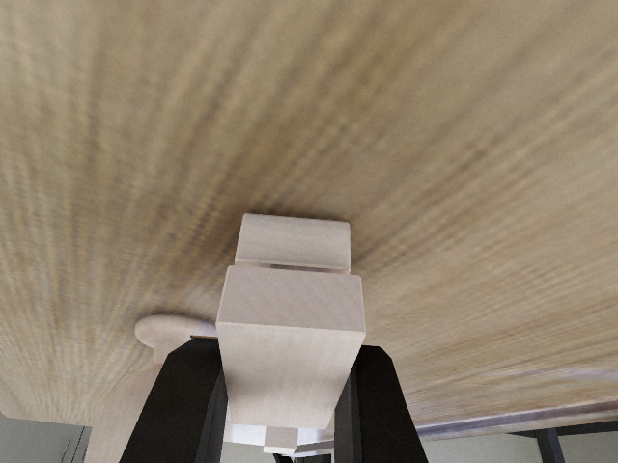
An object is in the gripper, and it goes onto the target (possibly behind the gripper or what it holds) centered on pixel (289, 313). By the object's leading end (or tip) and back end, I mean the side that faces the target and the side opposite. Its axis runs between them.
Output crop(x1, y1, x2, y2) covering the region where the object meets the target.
crop(70, 80, 400, 410)
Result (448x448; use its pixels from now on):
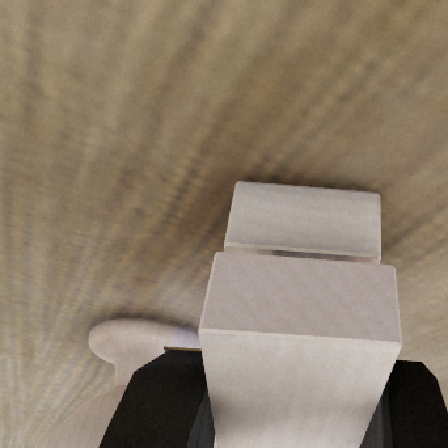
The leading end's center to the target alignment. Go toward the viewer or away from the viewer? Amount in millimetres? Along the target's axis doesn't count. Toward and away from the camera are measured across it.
away, 10 mm
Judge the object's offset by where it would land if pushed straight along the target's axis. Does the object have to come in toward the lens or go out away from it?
out
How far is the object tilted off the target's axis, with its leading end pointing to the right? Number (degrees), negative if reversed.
-1
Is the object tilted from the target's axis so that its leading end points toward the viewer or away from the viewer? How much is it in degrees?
away, 9°
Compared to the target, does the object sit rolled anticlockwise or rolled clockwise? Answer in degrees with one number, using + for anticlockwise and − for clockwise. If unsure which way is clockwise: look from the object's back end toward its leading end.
-1
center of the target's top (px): [298, 317]
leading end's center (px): [296, 347]
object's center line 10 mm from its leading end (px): [292, 395]
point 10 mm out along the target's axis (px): [294, 360]
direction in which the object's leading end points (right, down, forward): [0.02, -0.72, 0.69]
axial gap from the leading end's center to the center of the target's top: 10 mm
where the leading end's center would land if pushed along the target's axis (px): [300, 299]
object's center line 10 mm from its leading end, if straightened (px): [291, 398]
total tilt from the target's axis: 9°
